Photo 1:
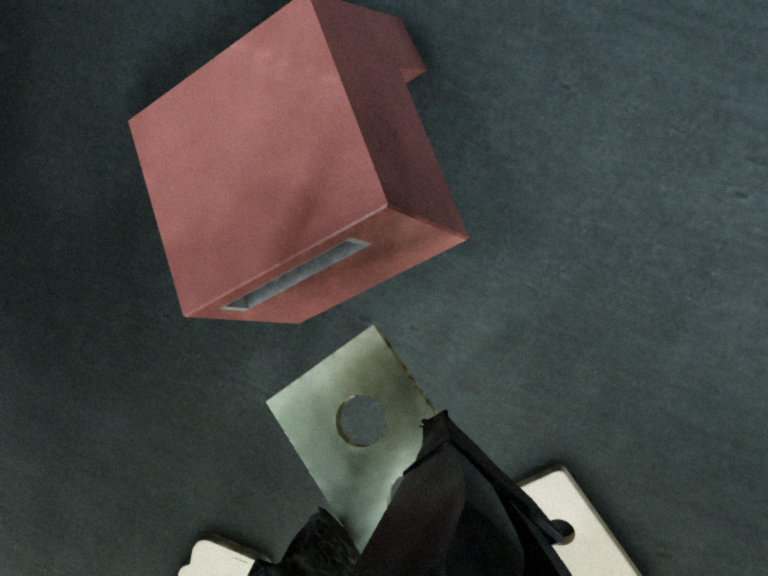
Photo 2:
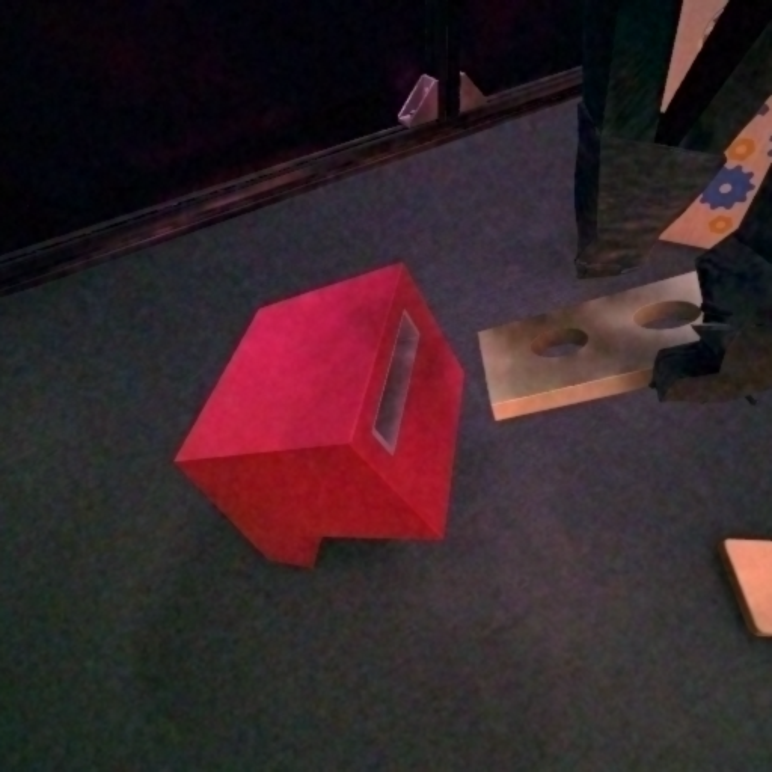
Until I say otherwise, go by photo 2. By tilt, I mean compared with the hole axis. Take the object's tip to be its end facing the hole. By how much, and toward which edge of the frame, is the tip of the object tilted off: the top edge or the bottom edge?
4.4° toward the bottom edge
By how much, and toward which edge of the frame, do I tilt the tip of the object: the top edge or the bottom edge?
4.4° toward the top edge
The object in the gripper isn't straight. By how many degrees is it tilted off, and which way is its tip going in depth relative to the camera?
13.8°, tip toward the camera
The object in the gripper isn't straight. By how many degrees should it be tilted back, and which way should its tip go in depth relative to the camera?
13.8°, tip away from the camera
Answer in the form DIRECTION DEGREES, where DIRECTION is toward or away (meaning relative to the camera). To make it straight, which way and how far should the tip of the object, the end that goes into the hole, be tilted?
away 13.8
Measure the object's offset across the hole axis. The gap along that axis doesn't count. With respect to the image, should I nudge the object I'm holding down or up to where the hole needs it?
up
